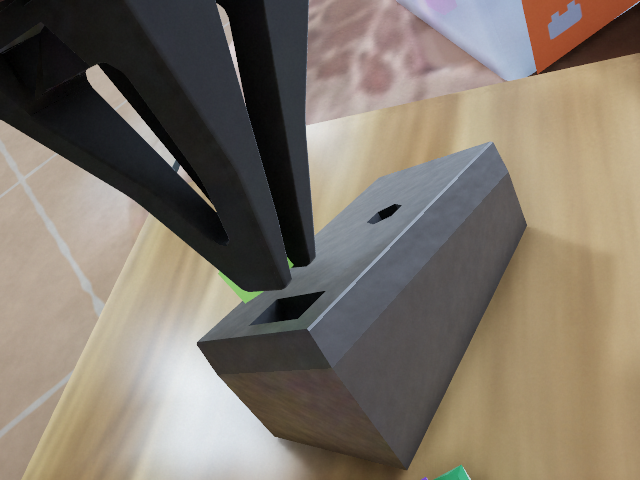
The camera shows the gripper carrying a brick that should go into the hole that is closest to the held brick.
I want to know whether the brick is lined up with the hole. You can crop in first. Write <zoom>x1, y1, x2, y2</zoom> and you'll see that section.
<zoom>210, 220, 360, 370</zoom>
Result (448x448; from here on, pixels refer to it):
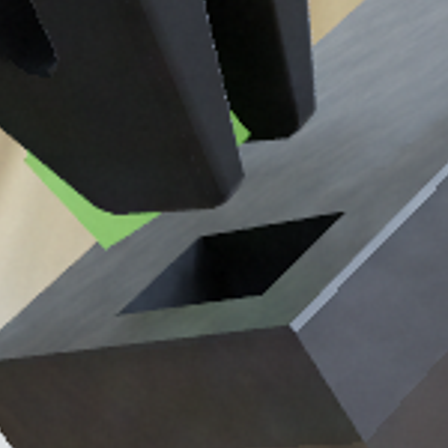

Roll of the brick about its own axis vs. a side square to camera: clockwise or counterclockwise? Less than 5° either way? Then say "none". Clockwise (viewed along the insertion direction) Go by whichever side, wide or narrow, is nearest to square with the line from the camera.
counterclockwise

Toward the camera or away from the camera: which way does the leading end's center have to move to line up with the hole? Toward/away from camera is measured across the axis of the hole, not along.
toward

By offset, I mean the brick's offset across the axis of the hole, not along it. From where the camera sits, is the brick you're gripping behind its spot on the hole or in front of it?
Behind

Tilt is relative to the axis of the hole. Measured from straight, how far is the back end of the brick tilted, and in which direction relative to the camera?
9°, away from the camera

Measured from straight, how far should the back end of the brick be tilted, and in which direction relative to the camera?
9°, toward the camera
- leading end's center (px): [179, 189]
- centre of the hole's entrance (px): [228, 264]
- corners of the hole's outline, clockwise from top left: [115, 315], [199, 236], [347, 210], [262, 295]
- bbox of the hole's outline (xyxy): [115, 210, 347, 315]
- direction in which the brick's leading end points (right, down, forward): [0.67, 0.74, 0.10]
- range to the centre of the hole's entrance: 17.8 cm
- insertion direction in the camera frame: [0.50, 0.83, 0.25]
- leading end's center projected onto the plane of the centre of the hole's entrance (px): [223, 259]
